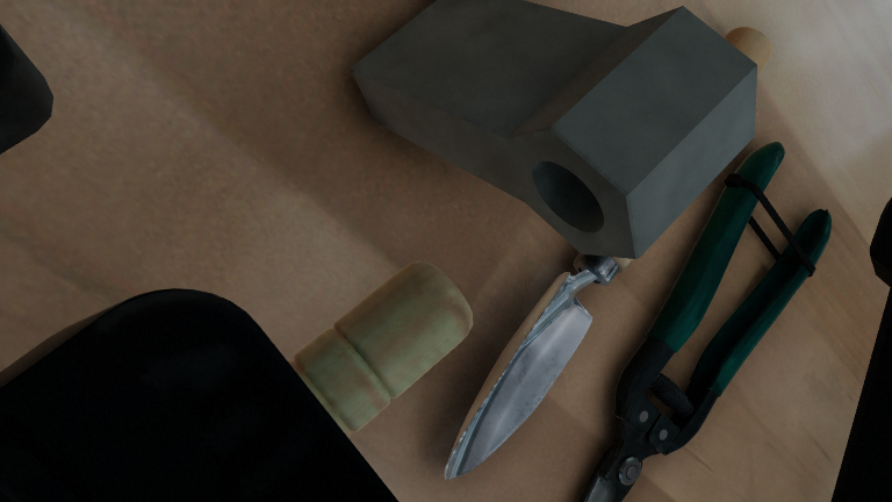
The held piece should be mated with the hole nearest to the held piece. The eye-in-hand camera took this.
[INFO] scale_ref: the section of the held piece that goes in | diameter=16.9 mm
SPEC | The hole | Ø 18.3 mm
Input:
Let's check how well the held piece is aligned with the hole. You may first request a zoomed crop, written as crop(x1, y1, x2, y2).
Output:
crop(310, 130, 680, 500)
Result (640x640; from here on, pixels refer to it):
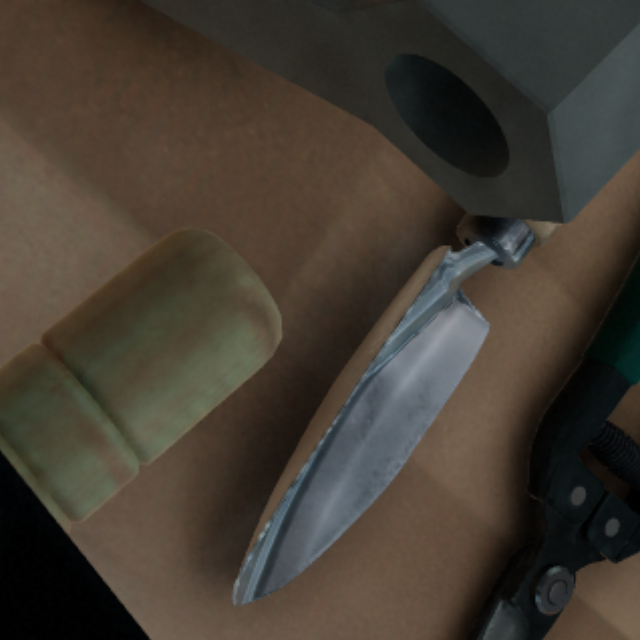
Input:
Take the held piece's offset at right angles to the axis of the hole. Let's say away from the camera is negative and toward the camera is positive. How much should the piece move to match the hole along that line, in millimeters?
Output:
-3.3 mm
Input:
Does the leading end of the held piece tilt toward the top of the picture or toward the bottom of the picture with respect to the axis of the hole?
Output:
Down
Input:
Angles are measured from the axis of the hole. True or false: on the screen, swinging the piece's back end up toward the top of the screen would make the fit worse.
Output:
True
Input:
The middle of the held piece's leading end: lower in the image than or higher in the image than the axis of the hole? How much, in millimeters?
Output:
Higher, 2.8 mm
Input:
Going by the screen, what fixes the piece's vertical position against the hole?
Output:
Bring it lower
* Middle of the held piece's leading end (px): (243, 275)
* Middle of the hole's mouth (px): (445, 117)
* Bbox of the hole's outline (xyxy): [384, 53, 509, 177]
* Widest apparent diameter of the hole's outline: 160 px
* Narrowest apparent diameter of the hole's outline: 72 px
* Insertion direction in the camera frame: [0.70, -0.66, 0.28]
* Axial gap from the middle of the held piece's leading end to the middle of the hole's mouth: 31.0 mm
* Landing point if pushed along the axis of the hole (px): (437, 89)
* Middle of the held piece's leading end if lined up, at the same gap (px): (257, 299)
